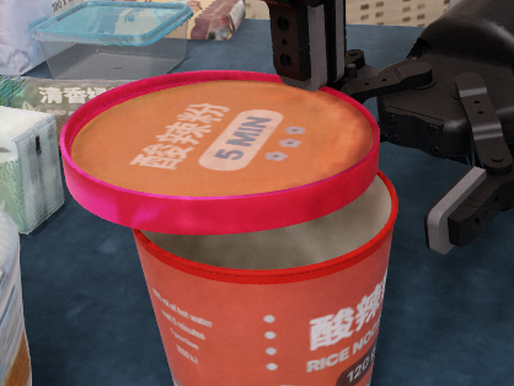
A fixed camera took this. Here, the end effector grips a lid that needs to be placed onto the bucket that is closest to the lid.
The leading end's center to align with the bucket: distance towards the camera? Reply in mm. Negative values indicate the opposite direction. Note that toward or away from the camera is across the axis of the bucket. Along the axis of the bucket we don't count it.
-11.9
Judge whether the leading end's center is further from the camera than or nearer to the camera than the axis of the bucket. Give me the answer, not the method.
nearer
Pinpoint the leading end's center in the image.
(216, 157)
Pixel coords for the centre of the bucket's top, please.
(256, 193)
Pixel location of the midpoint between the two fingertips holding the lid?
(310, 65)
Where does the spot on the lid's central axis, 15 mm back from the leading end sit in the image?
(213, 122)
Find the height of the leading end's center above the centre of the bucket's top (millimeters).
24.1 mm
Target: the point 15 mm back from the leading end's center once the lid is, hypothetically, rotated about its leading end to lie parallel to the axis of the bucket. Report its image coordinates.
(213, 122)
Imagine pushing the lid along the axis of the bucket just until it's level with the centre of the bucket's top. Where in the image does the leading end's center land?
(221, 210)
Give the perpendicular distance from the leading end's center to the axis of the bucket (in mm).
19.1 mm
